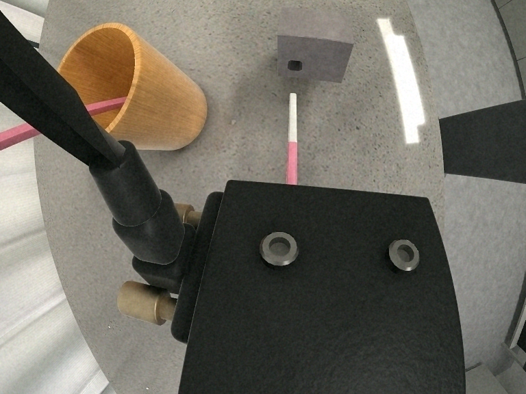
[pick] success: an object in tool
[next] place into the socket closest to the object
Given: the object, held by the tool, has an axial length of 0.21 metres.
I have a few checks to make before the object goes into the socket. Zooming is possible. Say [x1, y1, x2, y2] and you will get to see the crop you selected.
[250, 50, 350, 150]
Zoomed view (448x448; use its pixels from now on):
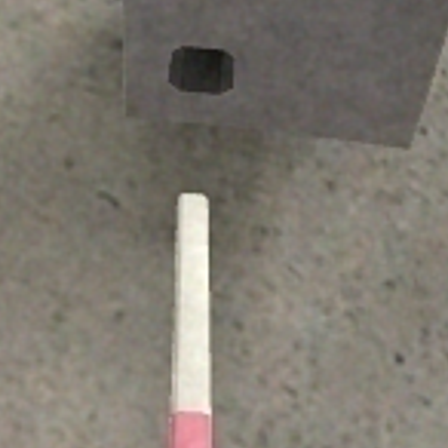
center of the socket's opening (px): (201, 70)
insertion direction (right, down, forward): [0.12, -0.96, 0.25]
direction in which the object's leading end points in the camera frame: [0.06, -0.97, 0.24]
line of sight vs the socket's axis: 45°
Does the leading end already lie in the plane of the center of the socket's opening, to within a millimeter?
no
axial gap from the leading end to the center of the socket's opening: 24 mm
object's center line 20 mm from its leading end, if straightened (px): (183, 301)
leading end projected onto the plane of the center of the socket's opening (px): (201, 93)
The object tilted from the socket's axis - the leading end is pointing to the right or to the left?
left
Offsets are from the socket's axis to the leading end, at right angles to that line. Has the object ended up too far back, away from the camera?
Yes
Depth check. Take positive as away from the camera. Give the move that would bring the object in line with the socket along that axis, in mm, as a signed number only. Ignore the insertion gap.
-6
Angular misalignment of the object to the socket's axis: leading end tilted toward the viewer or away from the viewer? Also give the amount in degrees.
1° toward
